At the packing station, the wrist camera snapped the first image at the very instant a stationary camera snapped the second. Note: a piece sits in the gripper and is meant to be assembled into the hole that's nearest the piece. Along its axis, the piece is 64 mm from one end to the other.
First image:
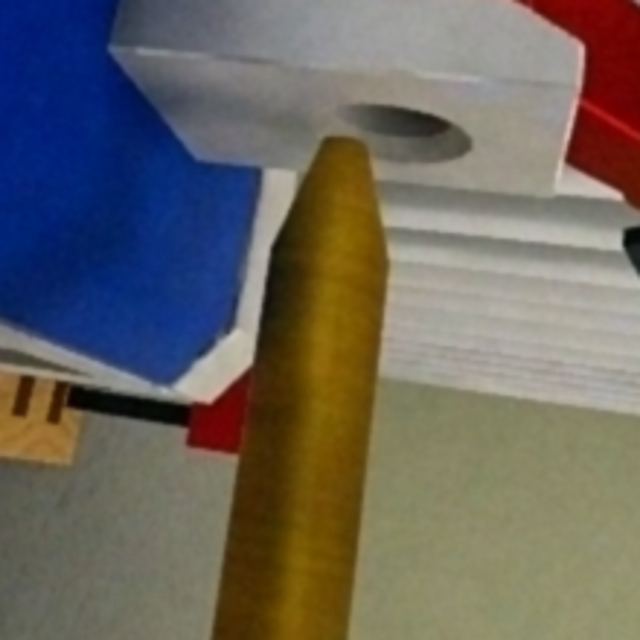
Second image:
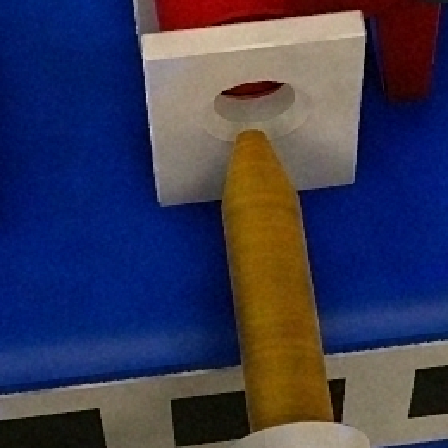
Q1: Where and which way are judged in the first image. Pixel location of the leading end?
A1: [344, 144]
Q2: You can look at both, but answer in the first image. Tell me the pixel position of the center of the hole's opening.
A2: [391, 133]
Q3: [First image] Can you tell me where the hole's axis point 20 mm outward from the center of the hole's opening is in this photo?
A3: [342, 427]
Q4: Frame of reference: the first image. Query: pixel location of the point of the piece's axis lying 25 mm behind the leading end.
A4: [293, 528]
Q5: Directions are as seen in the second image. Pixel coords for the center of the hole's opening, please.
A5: [256, 110]
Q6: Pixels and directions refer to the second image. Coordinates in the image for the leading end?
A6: [250, 138]
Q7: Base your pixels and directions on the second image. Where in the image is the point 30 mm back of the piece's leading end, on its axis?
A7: [288, 398]
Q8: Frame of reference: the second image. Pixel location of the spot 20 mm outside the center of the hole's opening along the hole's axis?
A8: [282, 283]
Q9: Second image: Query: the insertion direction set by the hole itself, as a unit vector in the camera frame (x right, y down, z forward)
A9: [-0.12, -0.86, 0.50]
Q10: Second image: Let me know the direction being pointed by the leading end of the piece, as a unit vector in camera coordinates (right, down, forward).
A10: [-0.11, -0.83, 0.54]
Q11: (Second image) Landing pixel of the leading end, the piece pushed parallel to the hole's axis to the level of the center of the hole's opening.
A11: [248, 126]
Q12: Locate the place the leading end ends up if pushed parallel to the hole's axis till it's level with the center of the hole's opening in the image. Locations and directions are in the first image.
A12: [348, 124]
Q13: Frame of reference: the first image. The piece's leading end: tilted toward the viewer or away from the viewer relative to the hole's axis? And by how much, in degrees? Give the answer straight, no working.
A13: away, 1°
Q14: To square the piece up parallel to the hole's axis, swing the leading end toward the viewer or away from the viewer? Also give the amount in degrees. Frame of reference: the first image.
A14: toward, 1°
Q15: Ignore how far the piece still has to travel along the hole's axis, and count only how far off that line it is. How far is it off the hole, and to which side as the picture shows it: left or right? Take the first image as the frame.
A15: 3.0 mm to the left
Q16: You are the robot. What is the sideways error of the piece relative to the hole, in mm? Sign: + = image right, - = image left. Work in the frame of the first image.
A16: -3.0 mm
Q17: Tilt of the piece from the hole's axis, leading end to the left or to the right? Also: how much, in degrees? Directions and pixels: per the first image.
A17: left, 3°
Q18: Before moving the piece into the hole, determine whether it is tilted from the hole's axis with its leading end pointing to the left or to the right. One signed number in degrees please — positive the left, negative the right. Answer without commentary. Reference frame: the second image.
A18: 0
